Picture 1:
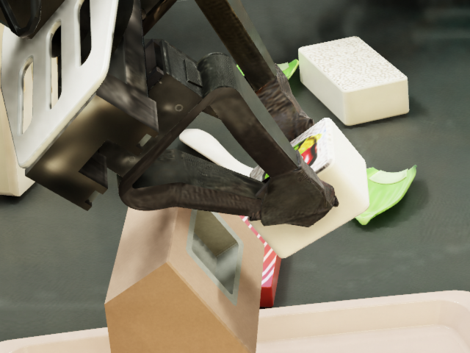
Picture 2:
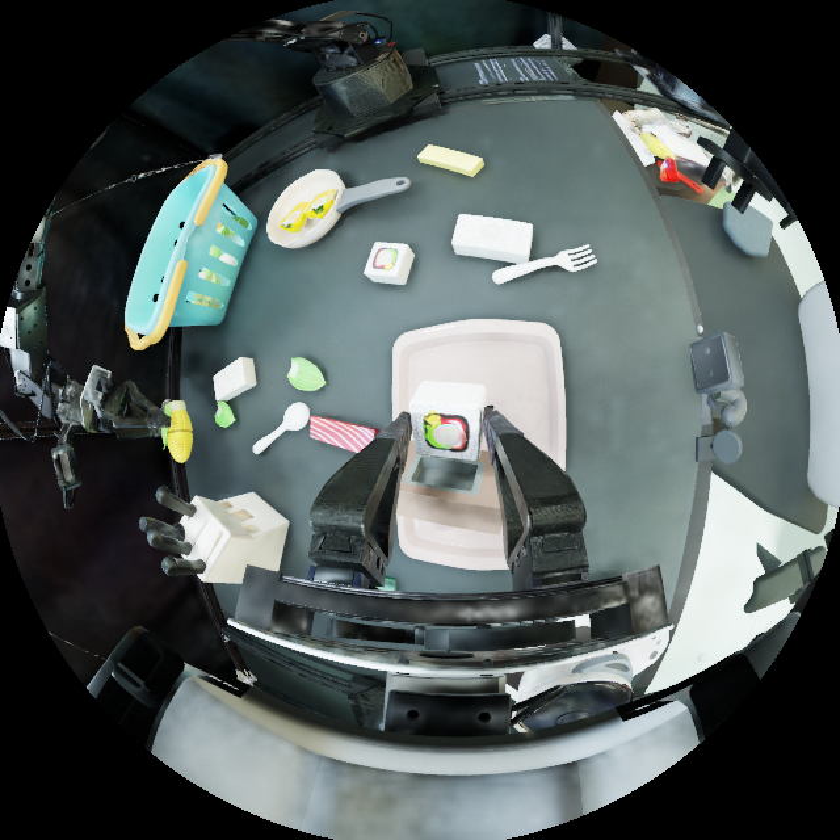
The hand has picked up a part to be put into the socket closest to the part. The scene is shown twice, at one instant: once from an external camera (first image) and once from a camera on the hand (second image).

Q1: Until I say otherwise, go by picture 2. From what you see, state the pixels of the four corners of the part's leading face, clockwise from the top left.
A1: (425, 433), (482, 439), (478, 463), (416, 455)

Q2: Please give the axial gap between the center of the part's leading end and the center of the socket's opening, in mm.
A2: 23 mm

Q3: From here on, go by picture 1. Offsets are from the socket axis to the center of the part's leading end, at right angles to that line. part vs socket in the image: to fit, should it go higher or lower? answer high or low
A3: high

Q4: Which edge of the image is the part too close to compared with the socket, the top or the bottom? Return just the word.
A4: bottom

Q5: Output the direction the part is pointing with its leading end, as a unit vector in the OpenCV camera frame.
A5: [-0.79, 0.52, 0.31]

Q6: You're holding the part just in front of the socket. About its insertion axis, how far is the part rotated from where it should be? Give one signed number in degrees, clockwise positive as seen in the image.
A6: -2°

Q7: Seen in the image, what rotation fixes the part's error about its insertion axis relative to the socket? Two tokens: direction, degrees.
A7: clockwise 2

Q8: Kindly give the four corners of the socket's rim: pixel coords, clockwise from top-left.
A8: (199, 198), (238, 243), (232, 296), (190, 249)

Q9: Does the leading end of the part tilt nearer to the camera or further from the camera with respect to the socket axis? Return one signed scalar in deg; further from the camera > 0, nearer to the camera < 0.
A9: 0

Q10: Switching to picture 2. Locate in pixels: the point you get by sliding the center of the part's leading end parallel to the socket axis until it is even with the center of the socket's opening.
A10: (450, 474)

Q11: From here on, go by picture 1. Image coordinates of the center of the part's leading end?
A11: (264, 216)

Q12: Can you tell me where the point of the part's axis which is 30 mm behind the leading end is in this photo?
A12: (331, 172)

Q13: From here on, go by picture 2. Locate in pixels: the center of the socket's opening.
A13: (445, 472)

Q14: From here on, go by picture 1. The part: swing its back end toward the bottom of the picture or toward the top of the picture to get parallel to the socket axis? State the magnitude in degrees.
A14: Up, 1°

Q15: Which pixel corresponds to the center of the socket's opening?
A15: (215, 246)

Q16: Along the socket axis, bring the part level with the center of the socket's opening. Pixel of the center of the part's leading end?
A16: (213, 250)

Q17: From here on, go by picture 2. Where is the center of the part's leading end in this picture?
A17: (450, 447)

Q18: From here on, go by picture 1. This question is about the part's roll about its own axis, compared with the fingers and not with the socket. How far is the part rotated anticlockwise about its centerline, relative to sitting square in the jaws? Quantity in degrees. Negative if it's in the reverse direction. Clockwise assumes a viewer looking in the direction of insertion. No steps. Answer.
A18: -11

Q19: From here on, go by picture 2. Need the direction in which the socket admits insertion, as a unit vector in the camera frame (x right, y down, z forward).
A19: [0.08, 0.81, 0.59]

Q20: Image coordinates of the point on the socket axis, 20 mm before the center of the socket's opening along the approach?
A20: (444, 450)

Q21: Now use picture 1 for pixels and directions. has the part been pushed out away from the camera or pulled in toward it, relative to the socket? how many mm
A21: pulled in toward the camera, 4 mm

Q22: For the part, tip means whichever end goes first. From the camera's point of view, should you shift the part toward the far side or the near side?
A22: The far side

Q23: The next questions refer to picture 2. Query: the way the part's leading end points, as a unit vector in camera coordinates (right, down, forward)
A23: [0.07, 0.81, 0.58]
